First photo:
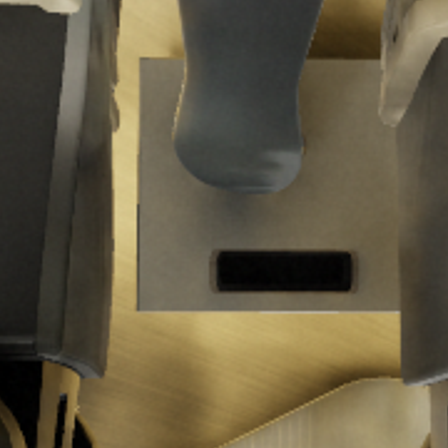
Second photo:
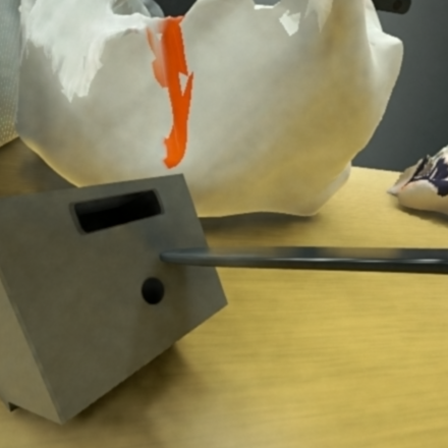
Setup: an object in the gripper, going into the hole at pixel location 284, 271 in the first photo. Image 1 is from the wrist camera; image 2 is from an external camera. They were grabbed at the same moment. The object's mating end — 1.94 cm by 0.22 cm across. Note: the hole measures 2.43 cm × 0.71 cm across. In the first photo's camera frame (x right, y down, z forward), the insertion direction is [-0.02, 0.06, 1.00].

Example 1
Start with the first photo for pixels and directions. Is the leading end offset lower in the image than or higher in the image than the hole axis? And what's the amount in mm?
15 mm higher

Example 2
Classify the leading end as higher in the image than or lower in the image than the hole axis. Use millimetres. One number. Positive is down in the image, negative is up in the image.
-15

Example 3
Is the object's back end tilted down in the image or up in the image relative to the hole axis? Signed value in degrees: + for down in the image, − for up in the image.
-11

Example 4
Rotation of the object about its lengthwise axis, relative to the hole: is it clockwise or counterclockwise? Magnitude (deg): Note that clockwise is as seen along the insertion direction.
9° clockwise

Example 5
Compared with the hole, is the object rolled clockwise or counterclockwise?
Clockwise
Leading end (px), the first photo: (237, 187)
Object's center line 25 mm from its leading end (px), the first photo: (239, 152)
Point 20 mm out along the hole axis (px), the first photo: (288, 279)
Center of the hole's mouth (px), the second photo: (122, 209)
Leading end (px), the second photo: (168, 254)
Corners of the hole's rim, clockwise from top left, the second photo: (72, 203), (154, 189), (162, 213), (83, 233)
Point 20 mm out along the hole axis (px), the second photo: (172, 184)
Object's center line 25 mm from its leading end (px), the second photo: (239, 255)
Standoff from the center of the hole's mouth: 1 mm
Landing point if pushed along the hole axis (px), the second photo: (166, 254)
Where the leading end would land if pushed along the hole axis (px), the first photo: (237, 187)

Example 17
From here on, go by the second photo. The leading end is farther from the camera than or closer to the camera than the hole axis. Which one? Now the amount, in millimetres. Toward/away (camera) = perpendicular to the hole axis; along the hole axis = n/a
8 mm farther

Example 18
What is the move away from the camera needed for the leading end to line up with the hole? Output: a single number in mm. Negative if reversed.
-8
